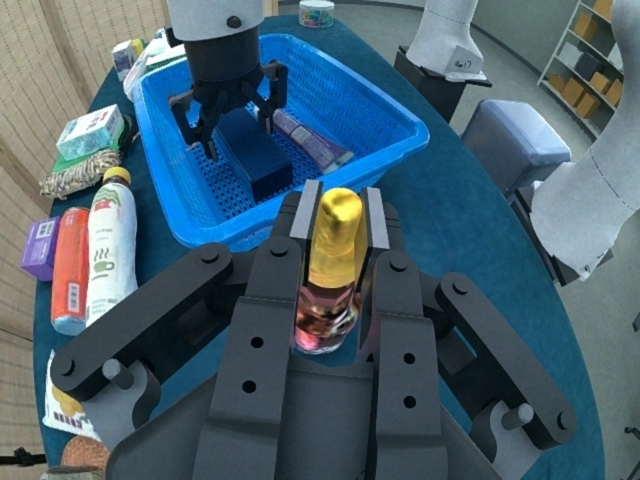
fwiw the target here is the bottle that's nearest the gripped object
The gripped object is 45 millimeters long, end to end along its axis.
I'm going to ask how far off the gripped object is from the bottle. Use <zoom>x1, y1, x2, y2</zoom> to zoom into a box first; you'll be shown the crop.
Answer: <zoom>260, 130, 440, 310</zoom>
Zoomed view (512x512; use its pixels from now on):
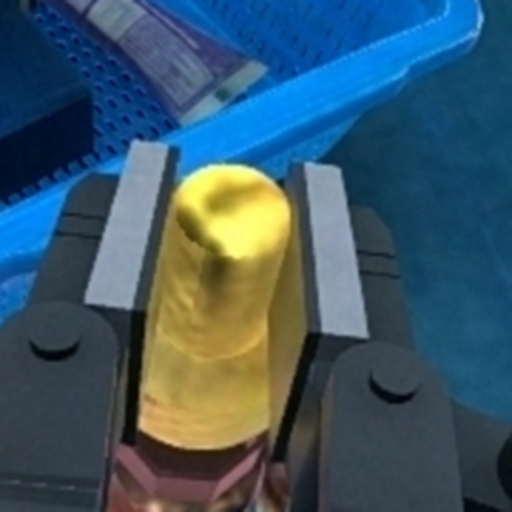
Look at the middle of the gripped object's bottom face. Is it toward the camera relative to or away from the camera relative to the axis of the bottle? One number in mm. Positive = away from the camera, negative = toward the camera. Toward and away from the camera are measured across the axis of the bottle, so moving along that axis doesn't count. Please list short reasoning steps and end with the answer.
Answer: Leading end at (200, 358), bottle at (191, 410)
Gap along the axis ≈ 12.4 mm
Pushed straight on, it lands at (194, 386)
Its miss has a component of 23.6 px away from the camera
Scale that way ≈ 4.81 px/mm
Offset = 23.6 / 4.81 = 4.9 mm
Answer: 4.9
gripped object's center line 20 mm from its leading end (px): (212, 303)
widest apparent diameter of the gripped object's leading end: 196 px
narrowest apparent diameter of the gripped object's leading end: 176 px
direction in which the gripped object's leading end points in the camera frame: [-0.06, 0.48, 0.87]
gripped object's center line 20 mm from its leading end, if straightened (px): (211, 302)
